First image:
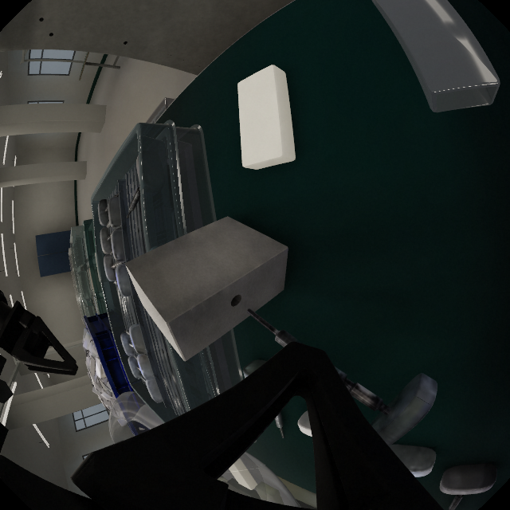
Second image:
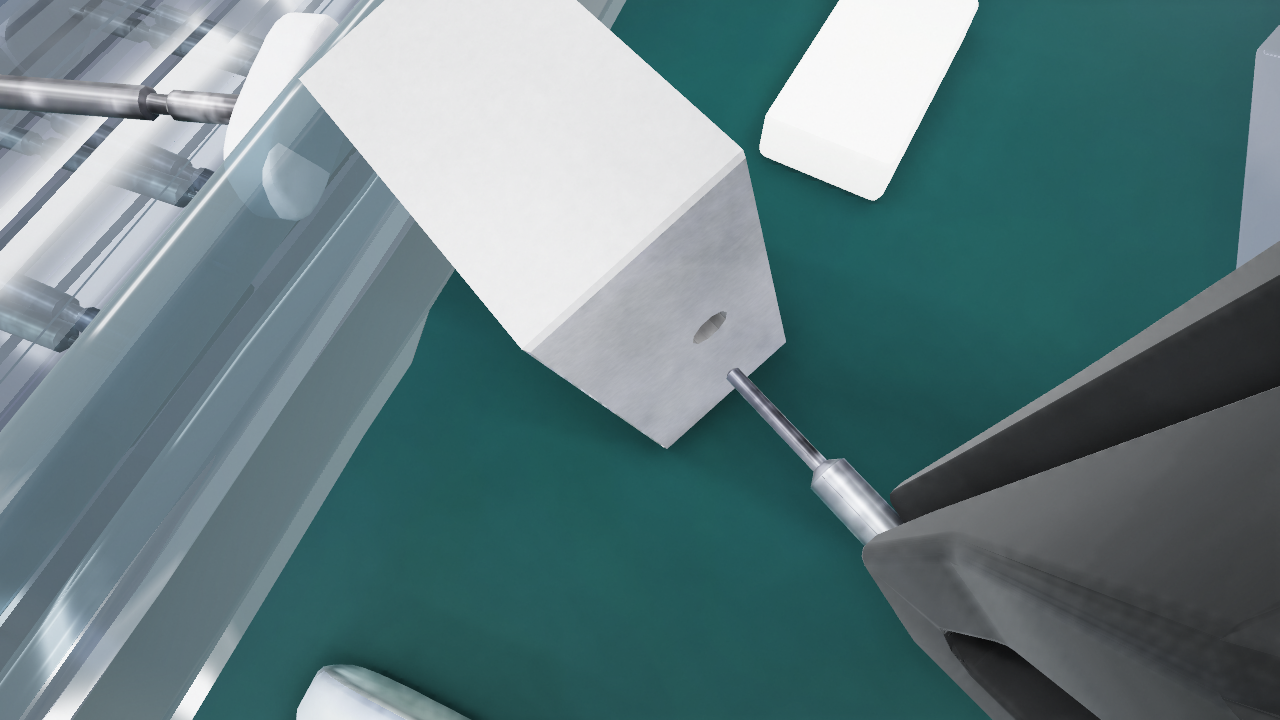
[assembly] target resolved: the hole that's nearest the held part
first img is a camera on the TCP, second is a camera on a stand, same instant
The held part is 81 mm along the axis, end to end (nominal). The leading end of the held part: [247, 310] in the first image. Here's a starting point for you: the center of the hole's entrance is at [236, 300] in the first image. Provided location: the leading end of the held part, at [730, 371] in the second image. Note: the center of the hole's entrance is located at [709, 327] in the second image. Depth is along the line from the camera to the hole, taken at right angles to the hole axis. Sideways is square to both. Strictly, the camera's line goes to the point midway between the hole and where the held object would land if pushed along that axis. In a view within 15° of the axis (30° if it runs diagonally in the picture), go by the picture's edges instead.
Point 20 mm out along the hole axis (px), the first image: [268, 325]
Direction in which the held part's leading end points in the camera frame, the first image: [-0.69, -0.43, 0.58]
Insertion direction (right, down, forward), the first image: [-0.70, -0.42, 0.57]
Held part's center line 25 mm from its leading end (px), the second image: [859, 507]
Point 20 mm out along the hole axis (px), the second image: [808, 430]
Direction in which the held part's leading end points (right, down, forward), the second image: [-0.62, -0.69, 0.36]
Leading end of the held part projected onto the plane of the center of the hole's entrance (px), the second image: [700, 339]
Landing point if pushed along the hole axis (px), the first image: [238, 302]

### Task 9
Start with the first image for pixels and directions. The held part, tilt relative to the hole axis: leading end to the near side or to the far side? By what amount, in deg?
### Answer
Far side, 0.4°

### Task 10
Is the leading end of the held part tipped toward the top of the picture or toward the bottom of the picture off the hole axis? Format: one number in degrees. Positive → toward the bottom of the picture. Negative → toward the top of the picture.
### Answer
-0.5

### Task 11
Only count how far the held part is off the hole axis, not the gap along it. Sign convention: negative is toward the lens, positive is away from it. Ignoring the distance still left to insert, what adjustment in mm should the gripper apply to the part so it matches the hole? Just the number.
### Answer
-2.4

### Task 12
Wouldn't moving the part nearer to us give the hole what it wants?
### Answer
Yes

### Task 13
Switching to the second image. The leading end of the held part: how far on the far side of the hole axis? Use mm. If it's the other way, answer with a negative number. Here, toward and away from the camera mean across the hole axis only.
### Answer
+0.9

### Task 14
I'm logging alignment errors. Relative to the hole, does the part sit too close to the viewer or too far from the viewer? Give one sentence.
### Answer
It sits too far from the viewer.

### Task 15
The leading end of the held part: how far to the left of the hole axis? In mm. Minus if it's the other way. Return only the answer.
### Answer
+2.2

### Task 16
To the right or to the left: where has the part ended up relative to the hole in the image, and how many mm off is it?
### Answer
To the left, 2.2 mm
